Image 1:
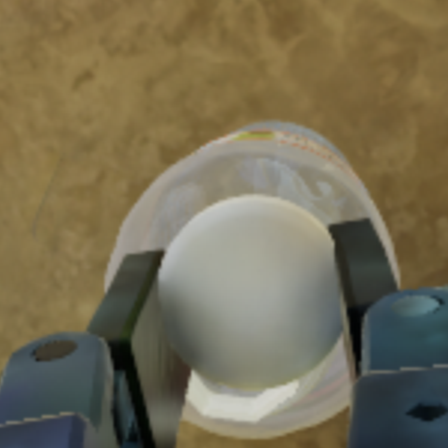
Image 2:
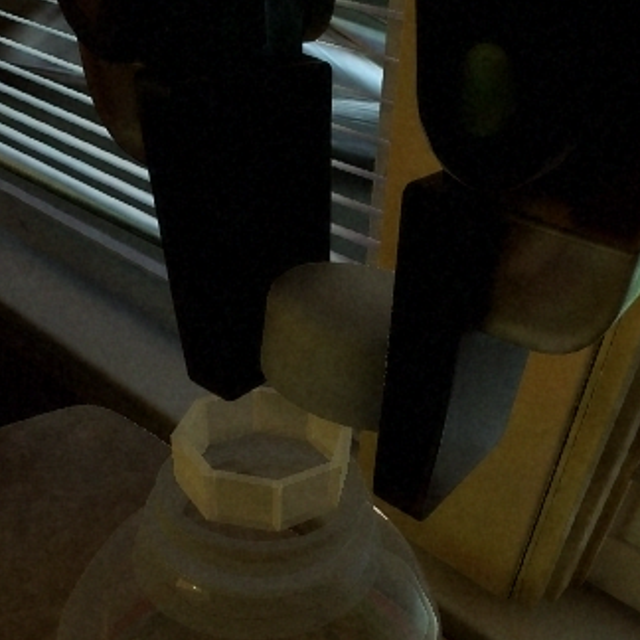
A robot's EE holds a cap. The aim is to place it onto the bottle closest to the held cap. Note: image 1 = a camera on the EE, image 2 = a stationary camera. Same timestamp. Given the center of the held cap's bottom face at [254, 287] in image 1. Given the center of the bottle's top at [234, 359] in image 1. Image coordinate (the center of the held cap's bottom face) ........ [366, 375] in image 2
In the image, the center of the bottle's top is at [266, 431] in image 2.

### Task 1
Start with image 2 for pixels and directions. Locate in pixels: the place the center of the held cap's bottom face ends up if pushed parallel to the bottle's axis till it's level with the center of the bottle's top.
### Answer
[362, 413]

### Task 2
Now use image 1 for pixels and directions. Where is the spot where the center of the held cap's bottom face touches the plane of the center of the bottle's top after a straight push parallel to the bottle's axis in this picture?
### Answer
[257, 278]

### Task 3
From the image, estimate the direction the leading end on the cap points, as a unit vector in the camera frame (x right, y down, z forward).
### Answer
[0.00, -0.09, 1.00]

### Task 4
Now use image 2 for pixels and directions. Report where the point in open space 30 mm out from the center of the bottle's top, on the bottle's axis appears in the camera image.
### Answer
[268, 187]

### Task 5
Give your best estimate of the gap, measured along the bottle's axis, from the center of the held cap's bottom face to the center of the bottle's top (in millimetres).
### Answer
6.1 mm

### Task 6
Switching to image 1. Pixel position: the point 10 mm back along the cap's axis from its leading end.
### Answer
[252, 298]

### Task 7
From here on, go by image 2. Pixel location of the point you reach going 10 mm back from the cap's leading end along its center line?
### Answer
[380, 306]

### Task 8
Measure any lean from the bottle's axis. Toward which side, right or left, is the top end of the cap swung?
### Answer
right

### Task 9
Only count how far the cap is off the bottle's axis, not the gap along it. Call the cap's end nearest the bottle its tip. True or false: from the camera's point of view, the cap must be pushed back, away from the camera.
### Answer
False

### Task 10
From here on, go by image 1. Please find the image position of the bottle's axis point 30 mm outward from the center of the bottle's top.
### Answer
[216, 430]

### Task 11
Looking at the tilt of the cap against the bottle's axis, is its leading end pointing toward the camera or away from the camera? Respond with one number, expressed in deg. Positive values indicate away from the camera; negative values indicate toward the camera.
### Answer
4

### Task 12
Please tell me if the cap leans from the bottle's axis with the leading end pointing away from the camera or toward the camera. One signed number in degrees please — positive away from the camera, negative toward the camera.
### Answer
4
